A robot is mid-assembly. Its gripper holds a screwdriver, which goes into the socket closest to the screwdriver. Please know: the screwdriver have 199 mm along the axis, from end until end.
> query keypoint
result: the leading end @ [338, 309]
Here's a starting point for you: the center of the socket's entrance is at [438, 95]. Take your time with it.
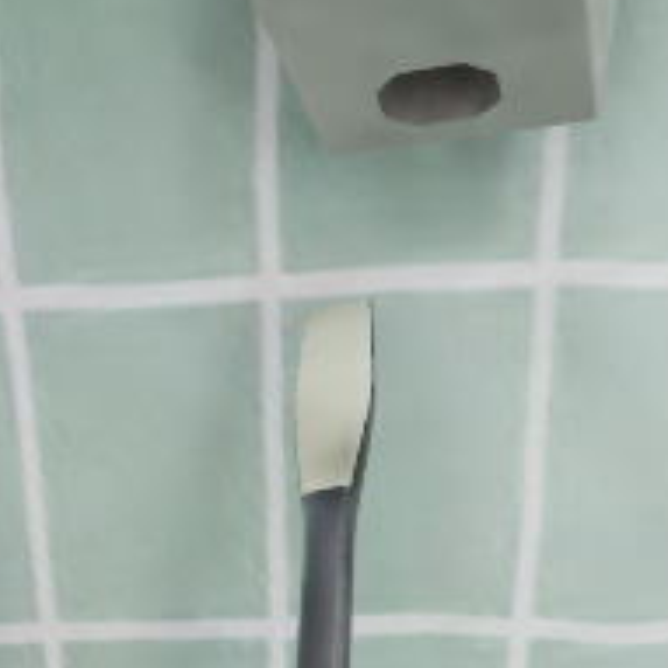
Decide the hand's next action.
Swing the screwdriver's back end 4° left and 21° to the far side, pivoting on its leading end. Move the screwdriver 8 mm right and 4 mm to the near side. Then guide it straight in.

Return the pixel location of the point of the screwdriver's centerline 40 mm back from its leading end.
[325, 618]

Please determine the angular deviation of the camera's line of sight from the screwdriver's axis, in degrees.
43°

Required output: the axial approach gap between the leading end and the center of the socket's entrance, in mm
21 mm

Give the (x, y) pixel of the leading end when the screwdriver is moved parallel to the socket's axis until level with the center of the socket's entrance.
[360, 115]
